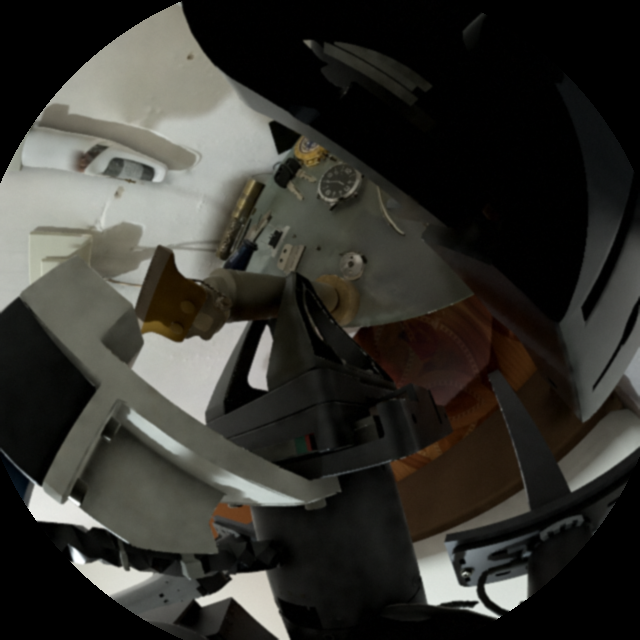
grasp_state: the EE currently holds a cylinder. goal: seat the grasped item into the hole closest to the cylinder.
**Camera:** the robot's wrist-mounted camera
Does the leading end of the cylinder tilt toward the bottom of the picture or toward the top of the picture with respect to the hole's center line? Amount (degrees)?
4 degrees up
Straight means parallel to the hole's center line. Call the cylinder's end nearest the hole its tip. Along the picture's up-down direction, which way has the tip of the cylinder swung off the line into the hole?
Upward
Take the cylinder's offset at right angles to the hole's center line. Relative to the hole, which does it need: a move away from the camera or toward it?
away
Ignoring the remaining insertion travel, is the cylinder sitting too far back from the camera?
No.
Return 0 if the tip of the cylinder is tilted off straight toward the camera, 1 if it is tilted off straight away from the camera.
1
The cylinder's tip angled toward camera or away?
away
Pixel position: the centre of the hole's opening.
(326, 300)
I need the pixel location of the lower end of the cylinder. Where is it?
(327, 298)
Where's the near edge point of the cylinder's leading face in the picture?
(338, 300)
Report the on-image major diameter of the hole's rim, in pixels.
30
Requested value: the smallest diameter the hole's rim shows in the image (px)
25
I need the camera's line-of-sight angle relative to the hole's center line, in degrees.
33
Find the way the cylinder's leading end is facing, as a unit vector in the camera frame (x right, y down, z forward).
[0.45, -0.07, 0.89]
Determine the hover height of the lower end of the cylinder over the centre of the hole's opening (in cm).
0.2
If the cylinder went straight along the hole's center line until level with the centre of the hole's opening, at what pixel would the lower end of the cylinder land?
(328, 298)
